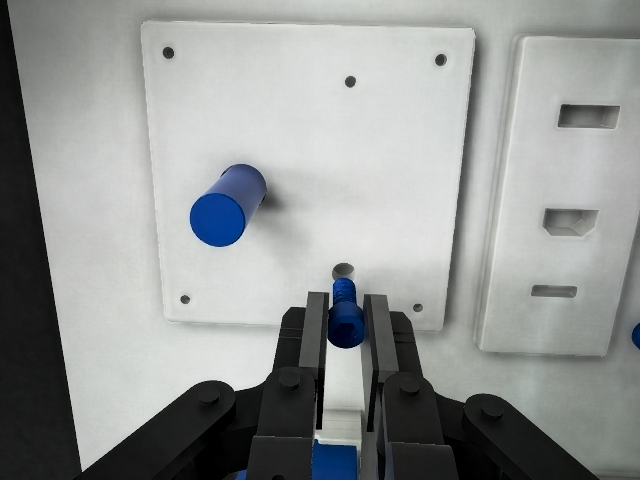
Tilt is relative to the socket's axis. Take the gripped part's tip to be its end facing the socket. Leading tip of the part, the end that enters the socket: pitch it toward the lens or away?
Away
